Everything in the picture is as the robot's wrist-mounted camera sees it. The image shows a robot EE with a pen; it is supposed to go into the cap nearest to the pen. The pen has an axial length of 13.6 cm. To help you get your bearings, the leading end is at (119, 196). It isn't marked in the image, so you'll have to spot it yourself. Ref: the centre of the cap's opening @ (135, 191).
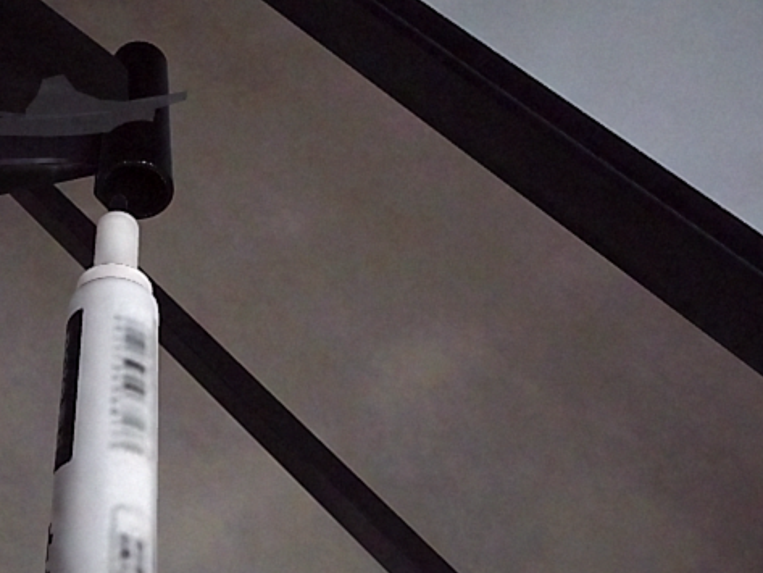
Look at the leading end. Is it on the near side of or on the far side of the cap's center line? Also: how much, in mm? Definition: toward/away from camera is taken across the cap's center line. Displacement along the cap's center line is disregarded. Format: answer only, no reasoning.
Near side, 0.1 mm
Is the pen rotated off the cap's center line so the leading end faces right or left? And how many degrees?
0°
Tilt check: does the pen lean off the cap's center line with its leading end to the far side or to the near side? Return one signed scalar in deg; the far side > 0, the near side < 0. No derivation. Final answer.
1
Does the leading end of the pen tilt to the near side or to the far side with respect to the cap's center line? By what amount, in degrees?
Far side, 1°
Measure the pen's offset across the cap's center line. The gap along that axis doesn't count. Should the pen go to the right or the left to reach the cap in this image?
The right
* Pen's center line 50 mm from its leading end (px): (108, 424)
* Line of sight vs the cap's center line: 43°
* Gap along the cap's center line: 1.6 mm
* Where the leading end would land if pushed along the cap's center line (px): (119, 190)
